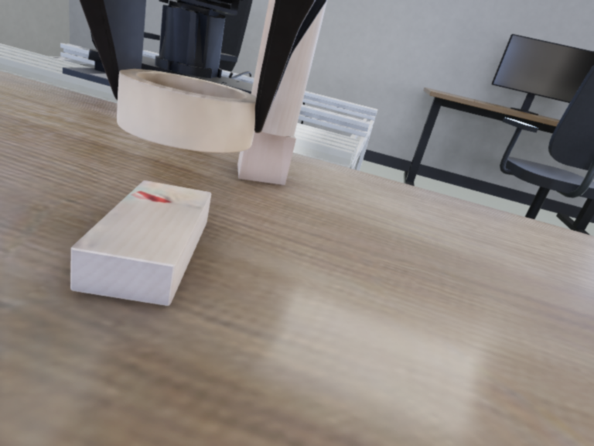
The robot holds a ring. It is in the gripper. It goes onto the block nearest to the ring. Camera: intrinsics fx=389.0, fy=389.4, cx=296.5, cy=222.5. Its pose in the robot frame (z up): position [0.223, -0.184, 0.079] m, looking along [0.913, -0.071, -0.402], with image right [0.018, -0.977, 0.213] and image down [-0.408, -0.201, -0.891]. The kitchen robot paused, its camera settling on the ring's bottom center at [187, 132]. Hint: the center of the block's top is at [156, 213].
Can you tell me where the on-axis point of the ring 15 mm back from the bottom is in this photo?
[193, 84]
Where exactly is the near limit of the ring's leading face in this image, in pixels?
[188, 150]
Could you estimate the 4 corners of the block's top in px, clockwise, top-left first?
[68, 247], [142, 178], [212, 192], [175, 265]
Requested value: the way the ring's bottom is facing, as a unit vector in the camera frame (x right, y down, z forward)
[-0.23, 0.89, 0.39]
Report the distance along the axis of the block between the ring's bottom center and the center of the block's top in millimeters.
30.7 mm
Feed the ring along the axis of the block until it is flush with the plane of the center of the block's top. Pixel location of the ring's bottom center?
[179, 217]
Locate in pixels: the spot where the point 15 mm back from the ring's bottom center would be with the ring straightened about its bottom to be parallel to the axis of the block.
[192, 84]
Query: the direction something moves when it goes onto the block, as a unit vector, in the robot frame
[0.00, 0.00, -1.00]
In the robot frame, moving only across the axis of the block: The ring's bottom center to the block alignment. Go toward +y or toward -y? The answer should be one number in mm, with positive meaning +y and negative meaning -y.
+8.0
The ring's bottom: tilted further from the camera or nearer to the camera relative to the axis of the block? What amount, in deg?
nearer, 0.6 degrees
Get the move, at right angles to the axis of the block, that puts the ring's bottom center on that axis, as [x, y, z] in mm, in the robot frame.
[-0.5, 8.0, 0.0]
